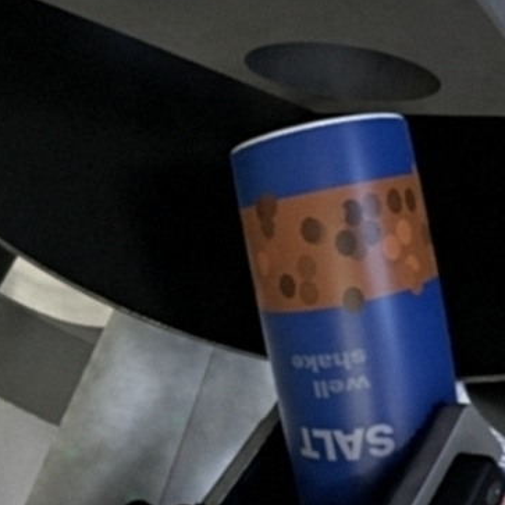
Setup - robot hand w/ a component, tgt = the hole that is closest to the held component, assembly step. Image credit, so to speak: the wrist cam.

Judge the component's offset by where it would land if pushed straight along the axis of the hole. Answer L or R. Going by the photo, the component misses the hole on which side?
L
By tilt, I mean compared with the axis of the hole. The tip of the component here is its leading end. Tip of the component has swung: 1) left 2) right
1
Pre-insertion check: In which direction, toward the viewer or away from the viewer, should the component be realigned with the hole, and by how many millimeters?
Away from the viewer, 2.7 mm
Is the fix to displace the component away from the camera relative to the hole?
Yes
